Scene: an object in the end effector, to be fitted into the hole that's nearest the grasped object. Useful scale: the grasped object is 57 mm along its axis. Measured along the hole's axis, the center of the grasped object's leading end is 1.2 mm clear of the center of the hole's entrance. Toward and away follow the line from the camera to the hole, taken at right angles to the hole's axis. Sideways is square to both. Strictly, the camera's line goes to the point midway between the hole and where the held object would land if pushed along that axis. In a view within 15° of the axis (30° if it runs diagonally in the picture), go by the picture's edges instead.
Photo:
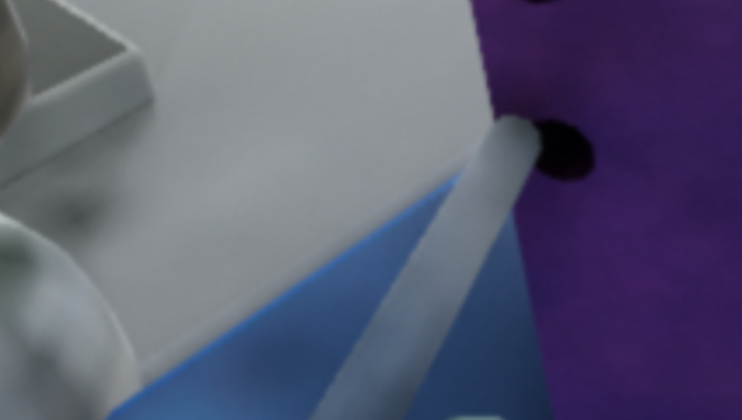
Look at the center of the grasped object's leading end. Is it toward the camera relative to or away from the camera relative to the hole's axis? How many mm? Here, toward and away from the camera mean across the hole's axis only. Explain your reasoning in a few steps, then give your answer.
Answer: Leading end at (519, 132), hole at (558, 151)
Gap along the axis ≈ 1.2 mm
Pushed straight in, it lands at (523, 125)
Its miss has a component of 6.3 px toward the camera
Scale that way ≈ 6.28 px/mm
Offset = 6.3 / 6.28 = 1.0 mm
Answer: toward, 1.0 mm
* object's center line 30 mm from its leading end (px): (380, 389)
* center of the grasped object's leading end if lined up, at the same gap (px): (554, 158)
